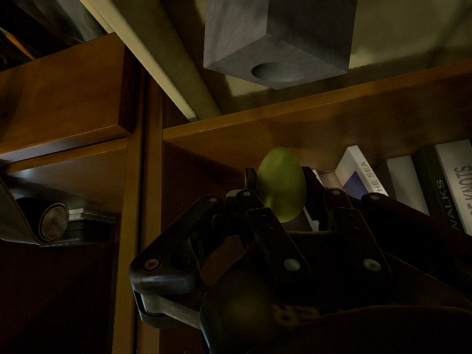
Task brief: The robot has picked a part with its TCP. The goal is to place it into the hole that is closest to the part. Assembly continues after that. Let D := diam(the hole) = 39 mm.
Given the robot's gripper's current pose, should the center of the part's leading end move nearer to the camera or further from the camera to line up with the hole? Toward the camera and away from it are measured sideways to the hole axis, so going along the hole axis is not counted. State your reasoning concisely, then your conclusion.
Leading end at [280, 147], hole at [279, 73]
Gap along the axis ≈ 49.6 mm
Pushed straight in, it lands at [287, 76]
Its miss has a component of 3.6 px further from the camera
Scale that way ≈ 0.49 px/mm
Offset = 3.6 / 0.49 = 7.3 mm
=> nearer
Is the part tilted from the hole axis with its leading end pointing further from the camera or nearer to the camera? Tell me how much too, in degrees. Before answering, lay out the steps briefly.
If it were straight, the part would be seen about 89° from end-on
It's seen about 70° from end-on
Its rear end leans 89 - 70 = 19° nearer to the camera, so its leading end points further from the camera
=> 19° further
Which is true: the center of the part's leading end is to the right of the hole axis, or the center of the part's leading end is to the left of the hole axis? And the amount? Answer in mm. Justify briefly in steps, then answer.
Leading end at [280, 147], hole at [279, 73]
Gap along the axis ≈ 49.6 mm
Pushed straight in, it lands at [287, 76]
Its miss has a component of 8.1 px to the right
Scale that way ≈ 1.47 px/mm
Offset = 8.1 / 1.47 = 5.5 mm
=> 5.5 mm right
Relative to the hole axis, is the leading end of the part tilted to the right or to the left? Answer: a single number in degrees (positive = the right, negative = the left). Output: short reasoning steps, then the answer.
Leading end at [280, 147]
50 mm back along its center line: [279, 216]
If it were straight, that would be at [274, 213]
The difference has a component of 4.4 px to the right
At about 1.41 px/mm, that's 4.4 / 1.41 = 3.1 mm
Its rear end leans asin(3.1 / 50) = 4° that way, so its leading end points to the left
=> -4
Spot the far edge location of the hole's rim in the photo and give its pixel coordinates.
[279, 81]
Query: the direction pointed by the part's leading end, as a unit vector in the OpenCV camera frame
[0.06, -0.97, 0.21]
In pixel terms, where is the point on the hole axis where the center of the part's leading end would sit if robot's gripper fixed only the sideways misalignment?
[272, 146]
